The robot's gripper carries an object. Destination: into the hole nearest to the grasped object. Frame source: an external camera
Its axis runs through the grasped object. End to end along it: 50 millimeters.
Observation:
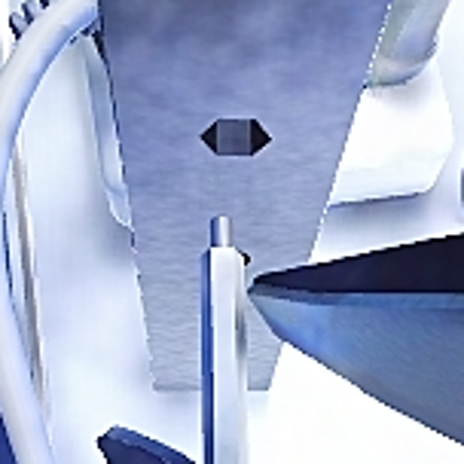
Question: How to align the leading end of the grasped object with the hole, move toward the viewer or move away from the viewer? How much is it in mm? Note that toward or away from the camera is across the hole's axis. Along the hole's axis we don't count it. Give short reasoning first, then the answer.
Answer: Leading end at x=221, y=220, hole at x=235, y=138
Gap along the axis ≈ 11.0 mm
Pushed straight in, it lands at x=219, y=145
Its miss has a component of 7.3 px away from the viewer
Scale that way ≈ 4.12 px/mm
Offset = 7.3 / 4.12 = 1.8 mm
=> Toward, 1.8 mm
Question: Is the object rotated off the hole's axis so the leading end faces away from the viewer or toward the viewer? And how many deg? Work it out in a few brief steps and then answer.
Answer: Leading end at x=221, y=220
30 mm back along its center line: x=226, y=445
If it were straight, that would be at x=226, y=447
The difference has a component of 1.3 px toward the viewer
At about 1.76 px/mm, that's 1.3 / 1.76 = 0.7 mm
Its back end leans asin(0.7 / 30) = 1° that way, so its leading end points away from the viewer
=> Away, 1 degree
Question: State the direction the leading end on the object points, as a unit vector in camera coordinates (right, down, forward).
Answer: [-0.06, -0.95, 0.30]
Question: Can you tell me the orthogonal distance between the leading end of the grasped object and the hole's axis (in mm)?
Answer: 2.8 mm
